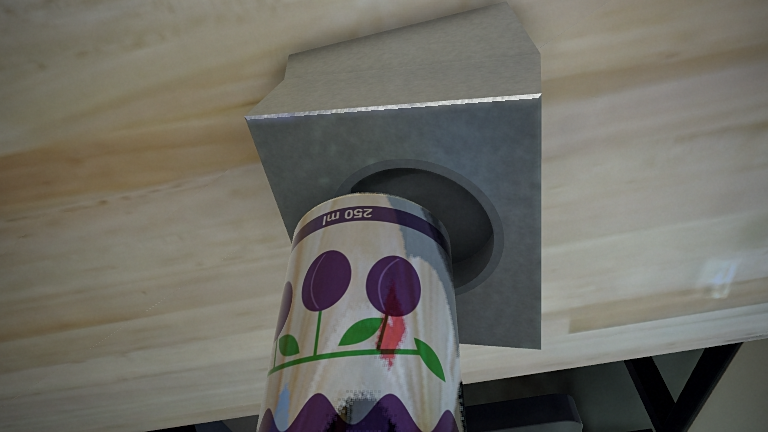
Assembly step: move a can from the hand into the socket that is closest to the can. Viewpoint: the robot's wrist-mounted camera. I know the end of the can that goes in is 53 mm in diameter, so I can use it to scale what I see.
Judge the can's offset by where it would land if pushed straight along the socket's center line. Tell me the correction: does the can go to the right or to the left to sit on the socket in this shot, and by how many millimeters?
To the right, 13.6 millimeters
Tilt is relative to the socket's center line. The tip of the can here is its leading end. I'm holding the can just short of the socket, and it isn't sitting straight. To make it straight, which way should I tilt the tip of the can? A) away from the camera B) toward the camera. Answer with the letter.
A
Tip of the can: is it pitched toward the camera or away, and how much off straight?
Toward, 7.3°
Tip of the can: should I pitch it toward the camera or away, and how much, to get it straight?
Away, 7.3°
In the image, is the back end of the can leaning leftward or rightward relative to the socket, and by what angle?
Rightward, 14.8°
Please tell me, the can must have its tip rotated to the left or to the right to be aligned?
To the right.
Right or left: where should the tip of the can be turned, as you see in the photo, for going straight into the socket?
right
